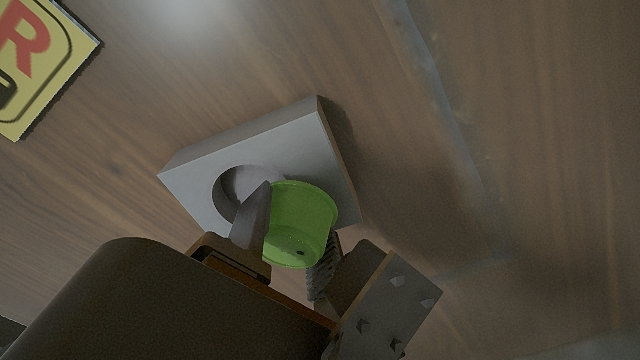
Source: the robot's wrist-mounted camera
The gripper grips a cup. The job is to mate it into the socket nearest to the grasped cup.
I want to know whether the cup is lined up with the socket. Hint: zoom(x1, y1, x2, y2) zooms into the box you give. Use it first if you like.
zoom(200, 50, 510, 360)
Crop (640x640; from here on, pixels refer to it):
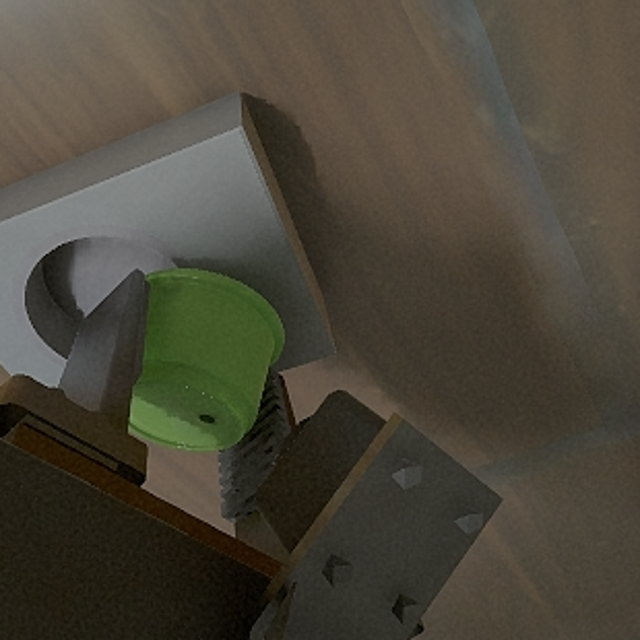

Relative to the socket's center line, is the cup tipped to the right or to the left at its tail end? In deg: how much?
left, 8.2 degrees

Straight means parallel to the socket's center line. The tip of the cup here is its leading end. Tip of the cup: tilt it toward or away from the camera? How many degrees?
Away, 15.5°

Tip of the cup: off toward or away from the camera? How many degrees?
Toward, 15.5°
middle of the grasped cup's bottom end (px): (202, 325)
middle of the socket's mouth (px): (112, 310)
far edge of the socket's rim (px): (104, 372)
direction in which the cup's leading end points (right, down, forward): [0.17, -0.71, 0.68]
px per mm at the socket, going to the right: 3.3
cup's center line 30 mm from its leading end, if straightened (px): (197, 398)
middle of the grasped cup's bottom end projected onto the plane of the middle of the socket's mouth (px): (203, 309)
